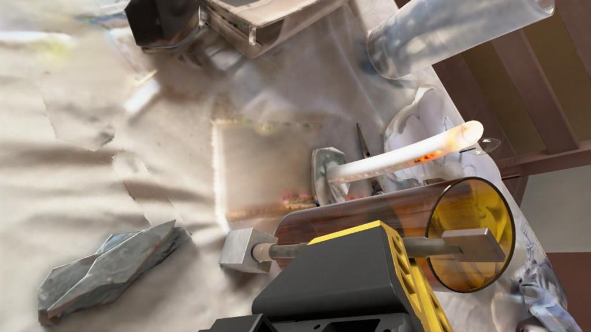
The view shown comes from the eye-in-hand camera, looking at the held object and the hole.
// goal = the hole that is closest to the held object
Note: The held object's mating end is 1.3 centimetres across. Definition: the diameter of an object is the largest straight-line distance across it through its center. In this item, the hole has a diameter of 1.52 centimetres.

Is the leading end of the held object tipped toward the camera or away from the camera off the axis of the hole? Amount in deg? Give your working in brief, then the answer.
Leading end at [257, 252]
50 mm back along its center line: [294, 251]
If it were straight, that would be at [294, 250]
The difference has a component of 0.0 px away from the camera
At about 1.22 px/mm, that's 0.0 / 1.22 = 0.0 mm
Its rear end leans asin(0.0 / 50) = 0° that way
So: 0°

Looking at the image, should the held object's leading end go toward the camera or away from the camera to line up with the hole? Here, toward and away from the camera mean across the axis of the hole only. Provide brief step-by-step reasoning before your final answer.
Leading end at [257, 252], hole at [259, 252]
Gap along the axis ≈ 0.9 mm
Pushed straight in, it lands at [257, 252]
Its miss has a component of 2.1 px toward the camera
Scale that way ≈ 1.12 px/mm
Offset = 2.1 / 1.12 = 1.9 mm
So: away

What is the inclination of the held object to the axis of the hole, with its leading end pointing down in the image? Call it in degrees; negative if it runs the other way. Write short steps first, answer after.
Leading end at [257, 252]
50 mm back along its center line: [294, 251]
If it were straight, that would be at [294, 250]
The difference has a component of 0.4 px down in the image
At about 1.55 px/mm, that's 0.4 / 1.55 = 0.3 mm
Its rear end leans asin(0.3 / 50) = 0° that way
So: 0
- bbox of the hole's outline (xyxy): [250, 242, 267, 262]
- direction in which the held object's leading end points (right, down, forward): [-0.58, 0.22, 0.78]
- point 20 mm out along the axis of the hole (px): [272, 251]
